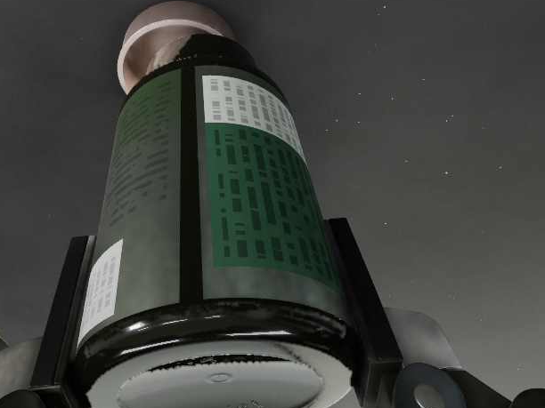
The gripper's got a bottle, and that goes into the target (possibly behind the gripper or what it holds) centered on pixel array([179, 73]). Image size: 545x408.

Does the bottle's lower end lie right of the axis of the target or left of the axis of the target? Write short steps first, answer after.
Leading end at [202, 81], target at [179, 73]
Gap along the axis ≈ 6.7 mm
Pushed straight in, it lands at [202, 72]
Its miss has a component of 23.1 px right
Scale that way ≈ 2.3 px/mm
Offset = 23.1 / 2.3 = 10.0 mm
=> right
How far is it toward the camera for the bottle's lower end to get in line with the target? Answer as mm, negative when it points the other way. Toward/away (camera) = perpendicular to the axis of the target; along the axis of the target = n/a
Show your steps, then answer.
Leading end at [202, 81], target at [179, 73]
Gap along the axis ≈ 6.7 mm
Pushed straight in, it lands at [202, 72]
Its miss has a component of 1.4 px toward the camera
Scale that way ≈ 1.86 px/mm
Offset = 1.4 / 1.86 = 0.8 mm
=> -0.8
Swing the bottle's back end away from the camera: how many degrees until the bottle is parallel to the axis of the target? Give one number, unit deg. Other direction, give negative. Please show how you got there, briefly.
Leading end at [202, 81]
50 mm back along its center line: [207, 172]
If it were straight, that would be at [204, 172]
The difference has a component of 0.4 px away from the camera
At about 2.02 px/mm, that's 0.4 / 2.02 = 0.2 mm
Its back end leans asin(0.2 / 50) = 0° that way
=> 0
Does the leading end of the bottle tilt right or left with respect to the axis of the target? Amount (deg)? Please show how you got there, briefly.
Leading end at [202, 81]
50 mm back along its center line: [207, 172]
If it were straight, that would be at [204, 172]
The difference has a component of 3.3 px right
At about 3.01 px/mm, that's 3.3 / 3.01 = 1.1 mm
Its back end leans asin(1.1 / 50) = 1° that way, so its leading end points left
=> 1° left
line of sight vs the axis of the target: 36°
